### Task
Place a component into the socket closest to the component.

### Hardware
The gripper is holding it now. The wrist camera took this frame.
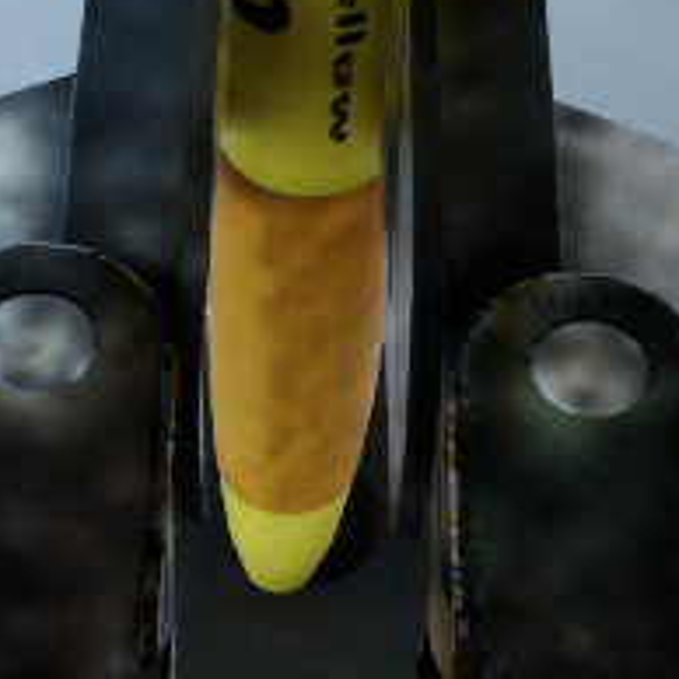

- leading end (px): (279, 565)
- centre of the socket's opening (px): (309, 518)
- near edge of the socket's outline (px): (306, 584)
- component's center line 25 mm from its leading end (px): (291, 369)
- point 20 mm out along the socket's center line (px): (320, 367)
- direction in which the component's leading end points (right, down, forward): [-0.09, 0.67, 0.74]
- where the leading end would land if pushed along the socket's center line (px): (279, 570)
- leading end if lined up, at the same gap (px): (310, 513)

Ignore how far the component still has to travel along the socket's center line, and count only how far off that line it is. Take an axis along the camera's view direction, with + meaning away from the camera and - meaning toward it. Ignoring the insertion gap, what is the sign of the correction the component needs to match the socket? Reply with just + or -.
+

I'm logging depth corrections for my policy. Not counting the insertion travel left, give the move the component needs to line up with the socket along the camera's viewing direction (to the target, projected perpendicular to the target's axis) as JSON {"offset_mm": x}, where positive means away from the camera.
{"offset_mm": 4.5}

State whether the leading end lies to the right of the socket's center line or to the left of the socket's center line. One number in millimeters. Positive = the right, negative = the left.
-2.0
